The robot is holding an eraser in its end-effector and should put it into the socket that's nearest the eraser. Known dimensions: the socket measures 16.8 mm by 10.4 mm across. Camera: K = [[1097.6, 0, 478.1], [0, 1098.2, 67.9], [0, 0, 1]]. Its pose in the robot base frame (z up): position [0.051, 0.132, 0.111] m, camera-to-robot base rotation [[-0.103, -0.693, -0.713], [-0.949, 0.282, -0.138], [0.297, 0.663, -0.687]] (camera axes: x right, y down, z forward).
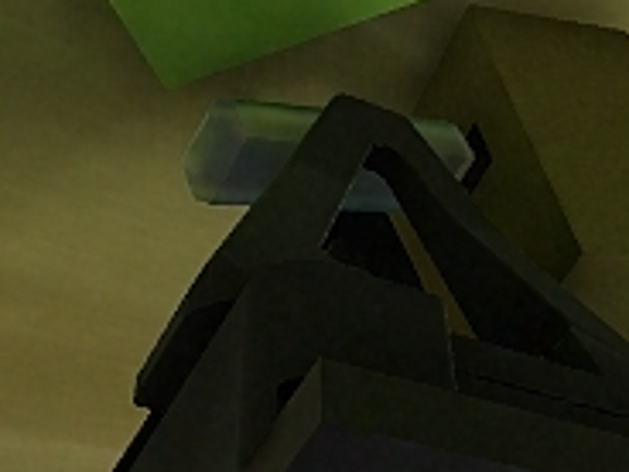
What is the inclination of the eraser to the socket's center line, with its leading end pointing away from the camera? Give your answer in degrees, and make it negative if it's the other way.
10
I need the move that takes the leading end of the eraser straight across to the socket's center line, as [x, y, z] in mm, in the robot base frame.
[0.8, -0.5, 1.2]
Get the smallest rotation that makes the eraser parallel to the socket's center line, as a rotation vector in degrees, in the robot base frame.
[-7, 4, 7]
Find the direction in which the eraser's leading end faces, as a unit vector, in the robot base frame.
[-0.61, -0.78, -0.13]
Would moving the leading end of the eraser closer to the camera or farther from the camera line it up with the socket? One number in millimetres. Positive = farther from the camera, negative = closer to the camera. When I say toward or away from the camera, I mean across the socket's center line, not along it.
-1.5
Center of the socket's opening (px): [465, 170]
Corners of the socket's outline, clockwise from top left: [475, 119], [492, 159], [456, 221], [441, 181]
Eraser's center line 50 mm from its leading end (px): [205, 150]
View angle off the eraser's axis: 51 degrees
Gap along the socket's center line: 2.8 mm
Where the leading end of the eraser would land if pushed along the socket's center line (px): [462, 169]
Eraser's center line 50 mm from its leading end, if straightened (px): [185, 146]
